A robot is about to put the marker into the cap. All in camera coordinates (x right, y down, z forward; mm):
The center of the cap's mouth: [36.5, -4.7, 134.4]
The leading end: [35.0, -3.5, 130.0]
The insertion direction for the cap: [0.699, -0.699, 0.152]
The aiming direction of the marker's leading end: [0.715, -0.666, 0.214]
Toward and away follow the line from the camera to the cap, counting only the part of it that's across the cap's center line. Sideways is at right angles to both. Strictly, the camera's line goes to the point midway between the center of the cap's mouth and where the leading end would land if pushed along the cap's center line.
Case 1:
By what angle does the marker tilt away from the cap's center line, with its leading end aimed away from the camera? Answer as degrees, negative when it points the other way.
+4
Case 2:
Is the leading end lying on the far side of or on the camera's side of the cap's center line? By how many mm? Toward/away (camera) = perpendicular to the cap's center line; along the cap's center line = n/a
4 mm to the camera's side
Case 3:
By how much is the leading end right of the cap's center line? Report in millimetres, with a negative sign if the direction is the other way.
+1
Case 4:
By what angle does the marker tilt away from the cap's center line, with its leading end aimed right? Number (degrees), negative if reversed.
+1
